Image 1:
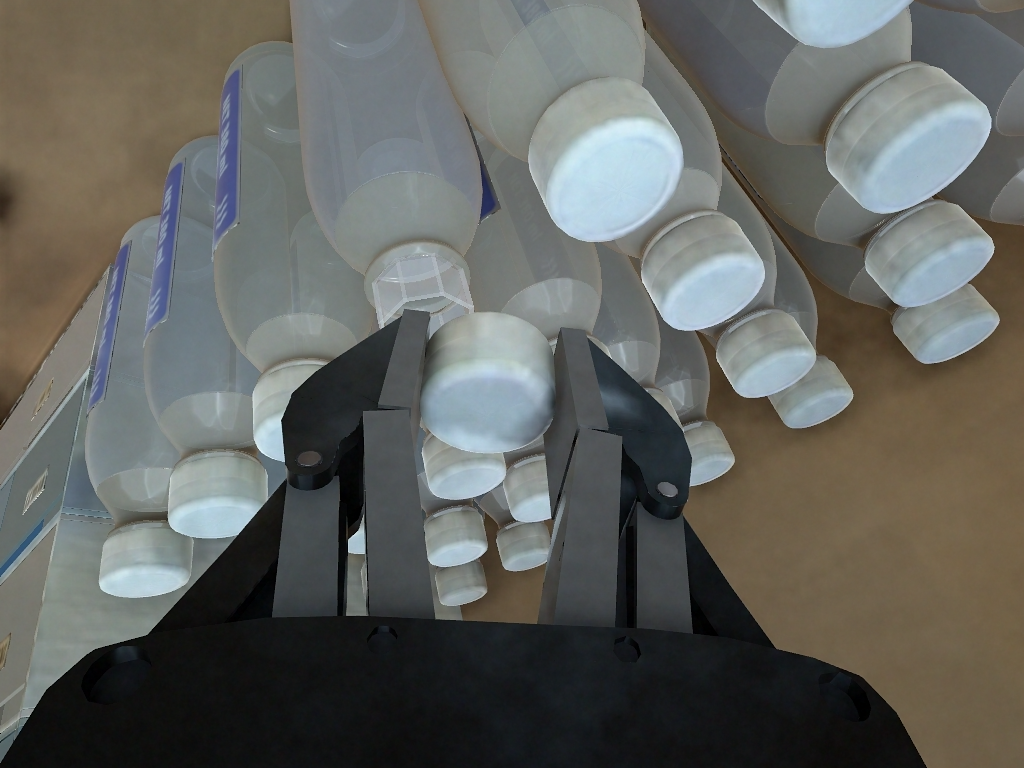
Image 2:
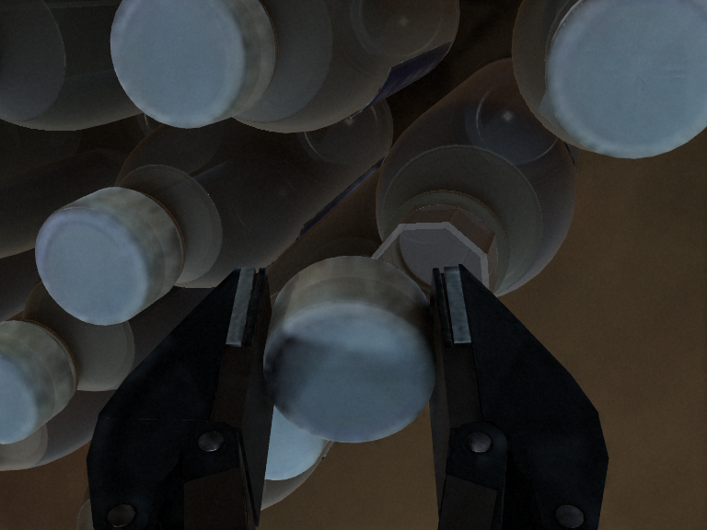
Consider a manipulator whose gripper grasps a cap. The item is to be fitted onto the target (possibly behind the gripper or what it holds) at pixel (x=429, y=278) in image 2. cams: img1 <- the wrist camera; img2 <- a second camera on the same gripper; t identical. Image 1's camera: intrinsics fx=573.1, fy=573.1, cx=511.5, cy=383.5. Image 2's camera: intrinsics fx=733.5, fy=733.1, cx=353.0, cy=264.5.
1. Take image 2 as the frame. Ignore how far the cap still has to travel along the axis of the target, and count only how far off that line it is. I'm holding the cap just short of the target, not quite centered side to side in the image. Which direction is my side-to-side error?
Leftward.
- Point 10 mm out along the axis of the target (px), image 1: (434, 356)
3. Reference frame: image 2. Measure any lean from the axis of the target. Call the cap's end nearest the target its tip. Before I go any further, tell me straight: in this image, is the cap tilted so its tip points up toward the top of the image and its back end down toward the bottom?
Yes
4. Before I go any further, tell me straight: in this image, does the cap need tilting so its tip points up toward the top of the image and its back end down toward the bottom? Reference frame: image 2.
No
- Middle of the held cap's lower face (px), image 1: (489, 360)
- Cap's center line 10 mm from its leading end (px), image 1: (488, 390)
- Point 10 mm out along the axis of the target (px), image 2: (420, 296)
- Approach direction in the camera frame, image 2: [0.29, -0.35, 0.89]
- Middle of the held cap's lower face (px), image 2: (352, 325)
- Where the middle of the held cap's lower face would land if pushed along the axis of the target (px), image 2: (374, 293)
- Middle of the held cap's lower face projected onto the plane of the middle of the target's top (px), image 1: (474, 311)
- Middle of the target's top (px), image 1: (428, 327)
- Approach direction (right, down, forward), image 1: [-0.25, -0.80, 0.54]
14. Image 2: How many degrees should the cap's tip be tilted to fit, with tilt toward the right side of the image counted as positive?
15°
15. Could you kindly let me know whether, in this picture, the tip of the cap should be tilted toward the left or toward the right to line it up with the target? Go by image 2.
The tip should be tilted toward the right.
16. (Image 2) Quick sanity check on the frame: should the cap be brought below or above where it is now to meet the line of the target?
Above
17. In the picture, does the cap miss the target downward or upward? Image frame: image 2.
It misses downward in the picture.
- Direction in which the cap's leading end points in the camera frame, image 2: [0.03, -0.48, 0.88]
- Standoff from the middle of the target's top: 16.8 mm
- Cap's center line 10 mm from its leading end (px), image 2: (350, 354)
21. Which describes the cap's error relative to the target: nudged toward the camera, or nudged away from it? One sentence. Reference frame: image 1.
It's nudged toward the camera.
